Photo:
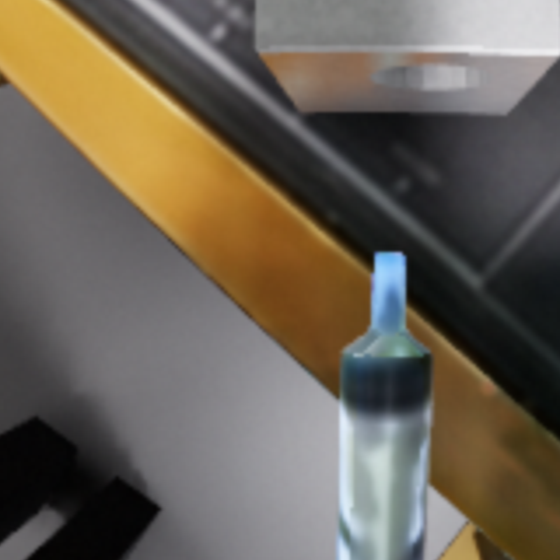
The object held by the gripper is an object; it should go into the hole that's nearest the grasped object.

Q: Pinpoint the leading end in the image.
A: x=389, y=252
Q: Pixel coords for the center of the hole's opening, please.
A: x=432, y=78
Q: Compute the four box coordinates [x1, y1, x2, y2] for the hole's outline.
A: [369, 64, 495, 89]
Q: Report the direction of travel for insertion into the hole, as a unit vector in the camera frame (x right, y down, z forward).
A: [0.01, -1.00, -0.10]
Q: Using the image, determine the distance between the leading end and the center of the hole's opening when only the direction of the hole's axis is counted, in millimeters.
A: 21.4 mm
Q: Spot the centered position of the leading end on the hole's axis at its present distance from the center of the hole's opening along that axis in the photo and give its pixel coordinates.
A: x=432, y=252
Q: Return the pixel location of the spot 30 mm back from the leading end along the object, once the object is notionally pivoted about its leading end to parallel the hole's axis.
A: x=386, y=492
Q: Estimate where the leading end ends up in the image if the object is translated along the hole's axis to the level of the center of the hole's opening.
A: x=390, y=77
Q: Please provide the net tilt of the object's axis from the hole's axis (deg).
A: 1°
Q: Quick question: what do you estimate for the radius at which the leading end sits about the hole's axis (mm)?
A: 5.2 mm
